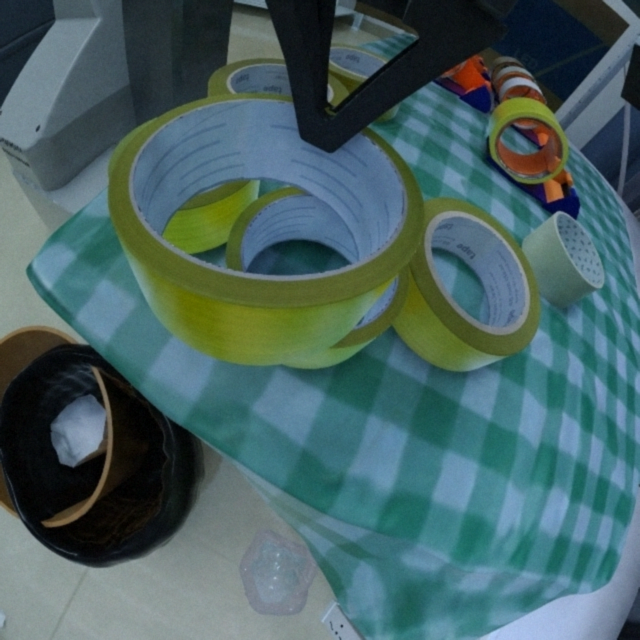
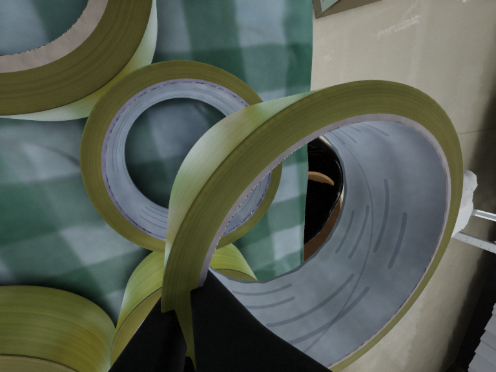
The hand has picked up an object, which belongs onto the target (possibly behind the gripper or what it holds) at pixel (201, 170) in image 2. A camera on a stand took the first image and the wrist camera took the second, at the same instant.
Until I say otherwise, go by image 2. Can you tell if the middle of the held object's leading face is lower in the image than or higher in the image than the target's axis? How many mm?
16.7 mm lower
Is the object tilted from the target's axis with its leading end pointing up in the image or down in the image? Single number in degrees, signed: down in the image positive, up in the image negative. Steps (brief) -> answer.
Leading end at x=276, y=210
30 mm back along its center line: x=322, y=249
If it were straight, that would be at x=326, y=245
The difference has a component of 3.1 px down in the image
At about 2.81 px/mm, that's 3.1 / 2.81 = 1.1 mm
Its back end leans asin(1.1 / 30) = 2° that way, so its leading end points up in the image
So: -2
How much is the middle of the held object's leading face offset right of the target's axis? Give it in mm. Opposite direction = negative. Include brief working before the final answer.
Leading end at x=276, y=210, target at x=201, y=170
Gap along the axis ≈ 21.2 mm
Pushed straight on, it lands at x=256, y=195
Its miss has a component of 54.5 px right
Scale that way ≈ 1.88 px/mm
Offset = 54.5 / 1.88 = 29.0 mm
So: 29.0
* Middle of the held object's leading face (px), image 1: x=260, y=247
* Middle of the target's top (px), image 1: x=323, y=254
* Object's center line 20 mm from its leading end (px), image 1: x=265, y=209
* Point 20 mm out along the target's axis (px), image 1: x=336, y=228
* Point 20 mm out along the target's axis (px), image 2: x=210, y=179
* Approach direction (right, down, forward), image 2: [-0.39, -0.26, 0.88]
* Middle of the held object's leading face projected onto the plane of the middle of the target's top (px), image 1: x=256, y=274
